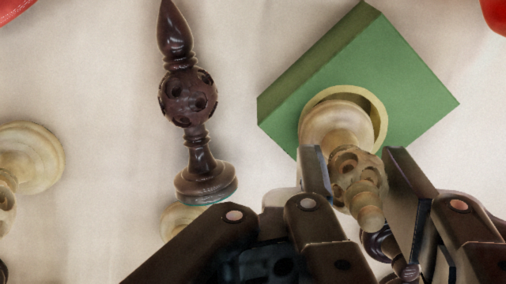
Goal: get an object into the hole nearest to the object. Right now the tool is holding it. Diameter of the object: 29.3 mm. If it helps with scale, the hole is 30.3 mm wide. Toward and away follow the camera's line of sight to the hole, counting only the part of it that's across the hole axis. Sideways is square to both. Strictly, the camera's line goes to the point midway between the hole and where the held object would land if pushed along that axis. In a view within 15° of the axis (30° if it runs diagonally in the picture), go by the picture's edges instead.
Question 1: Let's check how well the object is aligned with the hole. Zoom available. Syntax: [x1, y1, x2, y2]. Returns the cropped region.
[210, 30, 450, 270]
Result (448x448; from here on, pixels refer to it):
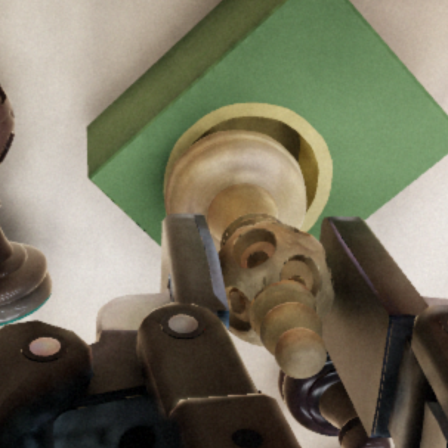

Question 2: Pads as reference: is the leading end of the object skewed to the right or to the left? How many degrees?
0 deg

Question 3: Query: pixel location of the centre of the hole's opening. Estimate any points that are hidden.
(247, 182)

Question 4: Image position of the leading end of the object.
(232, 192)

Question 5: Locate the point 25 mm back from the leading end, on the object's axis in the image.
(253, 244)

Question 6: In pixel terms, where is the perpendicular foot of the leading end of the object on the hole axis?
(250, 187)

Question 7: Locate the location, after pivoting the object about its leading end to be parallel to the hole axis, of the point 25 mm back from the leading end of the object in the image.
(253, 243)

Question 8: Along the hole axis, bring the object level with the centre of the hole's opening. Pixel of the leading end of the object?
(230, 187)
